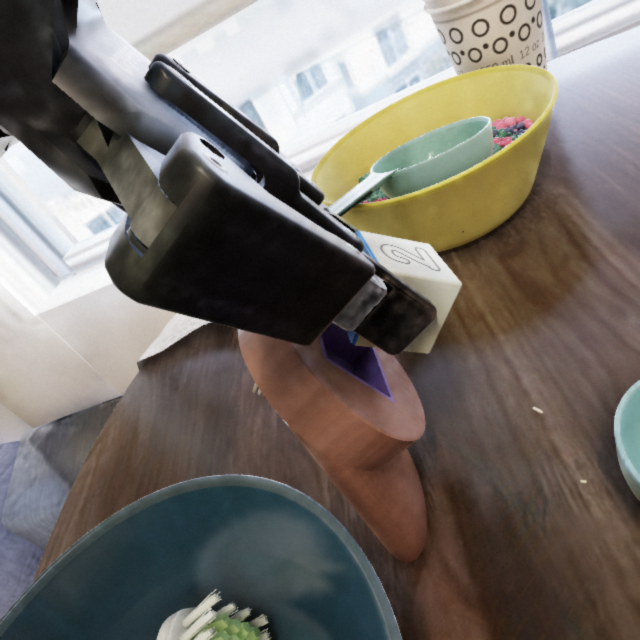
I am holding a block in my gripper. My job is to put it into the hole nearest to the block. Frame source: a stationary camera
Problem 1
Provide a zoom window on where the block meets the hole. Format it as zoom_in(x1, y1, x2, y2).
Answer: zoom_in(250, 200, 510, 460)
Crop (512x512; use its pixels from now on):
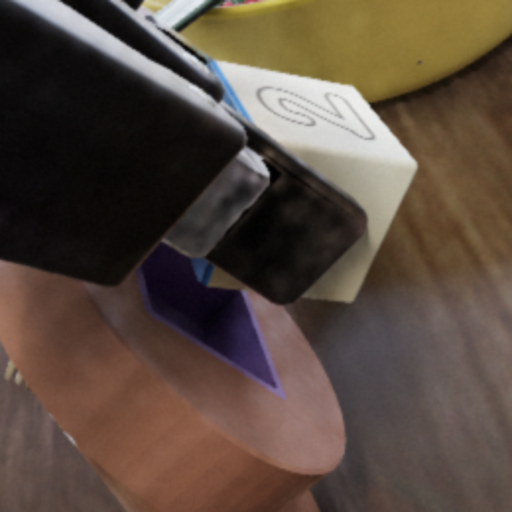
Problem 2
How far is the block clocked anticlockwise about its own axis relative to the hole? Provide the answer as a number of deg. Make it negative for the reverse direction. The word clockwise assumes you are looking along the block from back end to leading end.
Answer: 4
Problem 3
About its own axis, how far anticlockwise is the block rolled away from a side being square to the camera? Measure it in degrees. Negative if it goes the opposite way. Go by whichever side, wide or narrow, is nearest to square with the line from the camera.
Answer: 30
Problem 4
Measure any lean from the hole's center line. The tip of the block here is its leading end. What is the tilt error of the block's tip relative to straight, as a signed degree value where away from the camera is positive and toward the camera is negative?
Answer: +15°
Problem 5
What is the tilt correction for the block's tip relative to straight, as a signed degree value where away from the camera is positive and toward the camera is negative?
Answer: -15°
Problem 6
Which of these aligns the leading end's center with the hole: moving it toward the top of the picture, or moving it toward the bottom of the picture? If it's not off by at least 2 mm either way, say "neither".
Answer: neither
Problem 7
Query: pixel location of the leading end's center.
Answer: (254, 248)
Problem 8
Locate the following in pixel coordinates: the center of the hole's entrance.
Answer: (201, 299)
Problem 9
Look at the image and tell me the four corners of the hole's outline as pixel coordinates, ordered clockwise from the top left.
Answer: (127, 212), (240, 289), (279, 391), (152, 310)
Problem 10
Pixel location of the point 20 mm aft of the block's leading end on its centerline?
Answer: (291, 159)
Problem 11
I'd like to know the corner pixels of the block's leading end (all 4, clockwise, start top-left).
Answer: (159, 195), (299, 215), (355, 306), (199, 288)
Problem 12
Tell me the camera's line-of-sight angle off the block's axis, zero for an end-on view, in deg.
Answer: 61
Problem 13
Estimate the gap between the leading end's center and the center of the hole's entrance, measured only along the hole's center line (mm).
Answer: 15
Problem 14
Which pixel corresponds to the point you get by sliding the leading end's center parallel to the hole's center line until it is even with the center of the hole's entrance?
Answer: (201, 298)
